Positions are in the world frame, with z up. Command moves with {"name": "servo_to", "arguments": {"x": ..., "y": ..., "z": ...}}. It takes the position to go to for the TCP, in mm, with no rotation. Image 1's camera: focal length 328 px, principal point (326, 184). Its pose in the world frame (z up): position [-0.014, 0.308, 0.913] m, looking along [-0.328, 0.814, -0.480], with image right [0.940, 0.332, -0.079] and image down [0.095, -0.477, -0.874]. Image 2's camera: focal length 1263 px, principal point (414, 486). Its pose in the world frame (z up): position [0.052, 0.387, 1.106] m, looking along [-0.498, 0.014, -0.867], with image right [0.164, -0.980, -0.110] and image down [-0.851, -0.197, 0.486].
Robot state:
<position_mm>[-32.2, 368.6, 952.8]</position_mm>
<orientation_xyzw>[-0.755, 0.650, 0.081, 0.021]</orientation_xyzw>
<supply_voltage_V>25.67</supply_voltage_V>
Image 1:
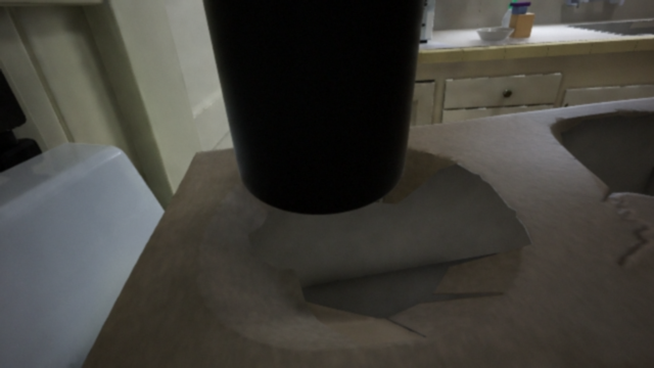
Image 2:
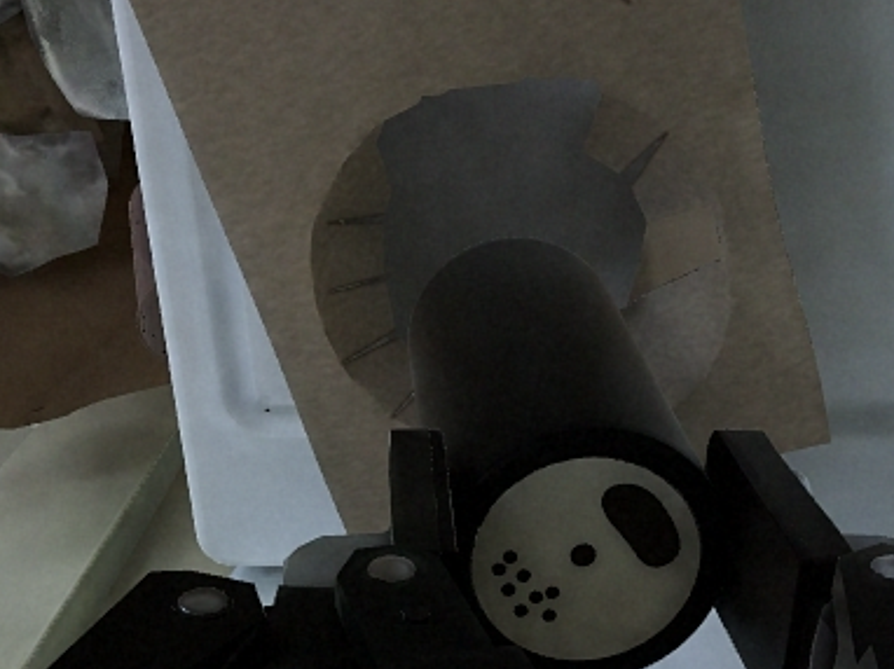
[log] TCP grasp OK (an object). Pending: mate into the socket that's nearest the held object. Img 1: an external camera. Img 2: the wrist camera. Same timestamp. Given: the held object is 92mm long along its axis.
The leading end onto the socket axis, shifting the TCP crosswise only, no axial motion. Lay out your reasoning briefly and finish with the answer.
Now at [-32.2, 368.6, 952.8]
Move by [7.3, 0.7, 0.0]
x: -32.2 + 7.3 = -24.9
y: 368.6 + 0.7 = 369.3
z: 952.8 + 0.0 = 952.8
=> {"name": "servo_to", "arguments": {"x": -24.9, "y": 369.3, "z": 952.8}}
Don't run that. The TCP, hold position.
{"name": "servo_to", "arguments": {"x": -32.2, "y": 368.6, "z": 952.8}}
